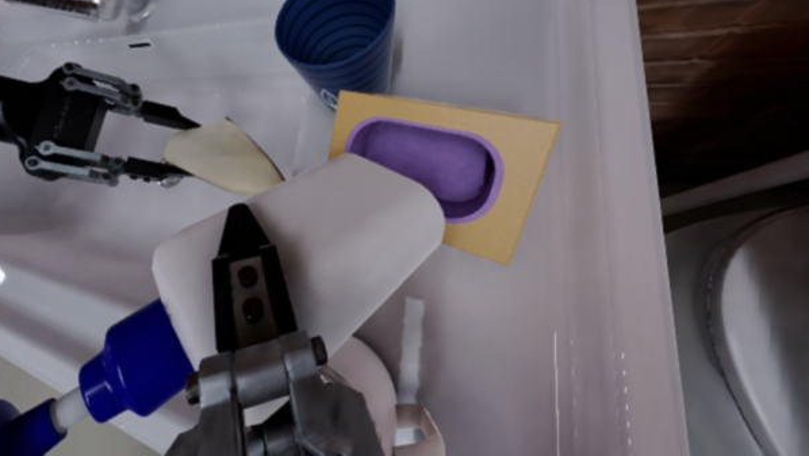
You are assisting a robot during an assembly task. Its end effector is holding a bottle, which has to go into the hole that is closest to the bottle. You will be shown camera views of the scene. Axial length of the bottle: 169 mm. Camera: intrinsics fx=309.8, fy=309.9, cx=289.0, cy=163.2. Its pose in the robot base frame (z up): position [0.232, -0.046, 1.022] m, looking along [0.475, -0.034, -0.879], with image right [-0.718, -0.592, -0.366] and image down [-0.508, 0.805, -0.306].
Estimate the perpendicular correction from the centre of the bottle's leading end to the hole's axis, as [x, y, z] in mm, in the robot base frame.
[-3.4, -14.0, 7.4]
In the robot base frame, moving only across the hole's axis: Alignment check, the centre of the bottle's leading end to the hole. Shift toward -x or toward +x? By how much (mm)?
-x, 3.4 mm
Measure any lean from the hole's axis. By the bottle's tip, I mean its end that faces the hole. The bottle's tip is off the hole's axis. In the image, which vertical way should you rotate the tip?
Down
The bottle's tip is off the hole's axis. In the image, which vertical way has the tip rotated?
Up
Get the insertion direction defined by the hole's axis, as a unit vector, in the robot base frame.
[0.10, -0.48, -0.87]
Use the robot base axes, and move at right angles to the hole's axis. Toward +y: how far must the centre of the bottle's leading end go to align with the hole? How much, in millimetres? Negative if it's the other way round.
-14.0
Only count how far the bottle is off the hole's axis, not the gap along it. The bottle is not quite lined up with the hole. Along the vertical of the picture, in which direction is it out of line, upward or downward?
Downward
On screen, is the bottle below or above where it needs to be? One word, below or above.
below
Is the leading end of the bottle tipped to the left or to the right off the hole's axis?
right
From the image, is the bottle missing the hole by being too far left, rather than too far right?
Yes
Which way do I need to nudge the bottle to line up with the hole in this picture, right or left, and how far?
Right, 9.5 mm
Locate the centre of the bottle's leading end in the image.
[386, 195]
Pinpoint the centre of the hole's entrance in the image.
[413, 168]
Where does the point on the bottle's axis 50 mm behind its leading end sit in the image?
[314, 243]
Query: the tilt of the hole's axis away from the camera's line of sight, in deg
15.4°
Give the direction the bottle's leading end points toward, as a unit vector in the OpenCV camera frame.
[0.79, -0.39, 0.47]
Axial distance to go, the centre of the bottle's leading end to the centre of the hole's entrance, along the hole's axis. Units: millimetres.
Unclear at this size: probably 11 to 30 mm. A closer look would settle it.
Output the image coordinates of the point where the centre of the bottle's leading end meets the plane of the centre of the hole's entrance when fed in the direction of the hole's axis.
[393, 188]
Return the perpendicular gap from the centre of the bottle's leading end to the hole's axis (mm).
16.2 mm
